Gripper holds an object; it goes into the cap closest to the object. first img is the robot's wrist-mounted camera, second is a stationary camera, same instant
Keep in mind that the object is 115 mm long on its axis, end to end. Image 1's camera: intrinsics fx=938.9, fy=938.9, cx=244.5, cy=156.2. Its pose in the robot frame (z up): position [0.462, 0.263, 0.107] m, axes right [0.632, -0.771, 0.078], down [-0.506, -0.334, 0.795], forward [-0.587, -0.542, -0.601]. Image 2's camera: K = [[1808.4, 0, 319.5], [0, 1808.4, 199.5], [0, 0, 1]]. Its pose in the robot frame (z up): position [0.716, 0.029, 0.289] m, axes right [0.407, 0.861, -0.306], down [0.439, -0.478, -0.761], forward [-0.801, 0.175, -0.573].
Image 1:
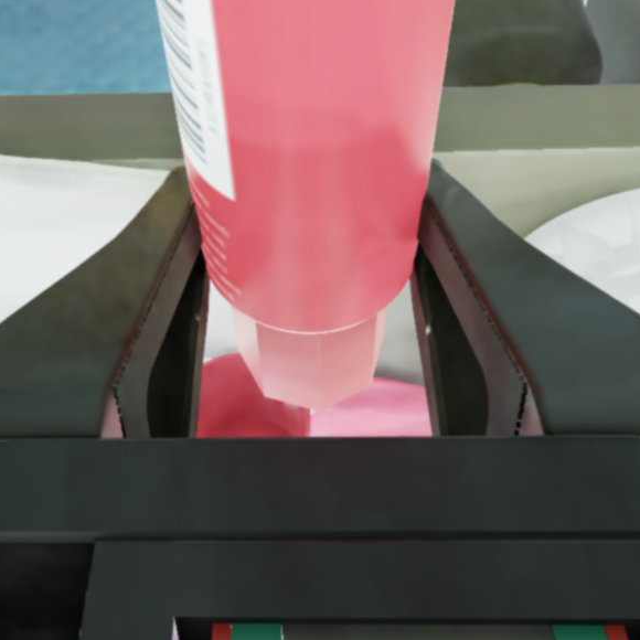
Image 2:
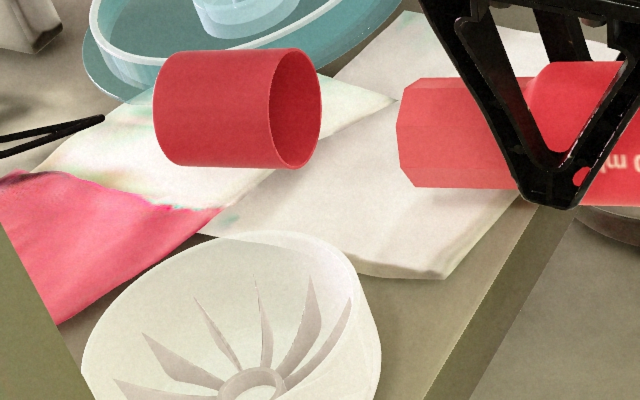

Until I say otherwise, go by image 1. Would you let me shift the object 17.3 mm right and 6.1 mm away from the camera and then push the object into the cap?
No. That move goes the wrong way. Shift the object 17.3 mm left and 6.1 mm away from the camera. Then push it straight in.
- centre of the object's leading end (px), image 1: (310, 343)
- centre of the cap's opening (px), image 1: (238, 417)
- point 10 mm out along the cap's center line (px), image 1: (235, 399)
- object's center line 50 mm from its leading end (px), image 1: (307, 190)
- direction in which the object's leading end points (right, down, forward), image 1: [0.06, 0.62, 0.78]
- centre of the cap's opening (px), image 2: (295, 108)
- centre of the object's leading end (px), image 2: (417, 132)
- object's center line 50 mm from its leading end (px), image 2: (604, 133)
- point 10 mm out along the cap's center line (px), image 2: (327, 108)
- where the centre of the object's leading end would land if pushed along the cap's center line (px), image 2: (266, 131)
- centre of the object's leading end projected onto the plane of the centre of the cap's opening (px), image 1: (315, 433)

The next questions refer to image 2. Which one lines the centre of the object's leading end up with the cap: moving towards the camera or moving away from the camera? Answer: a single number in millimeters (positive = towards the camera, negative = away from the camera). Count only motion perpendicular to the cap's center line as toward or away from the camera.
-17.2

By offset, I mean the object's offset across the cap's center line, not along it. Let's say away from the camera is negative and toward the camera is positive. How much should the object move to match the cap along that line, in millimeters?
-17.2 mm
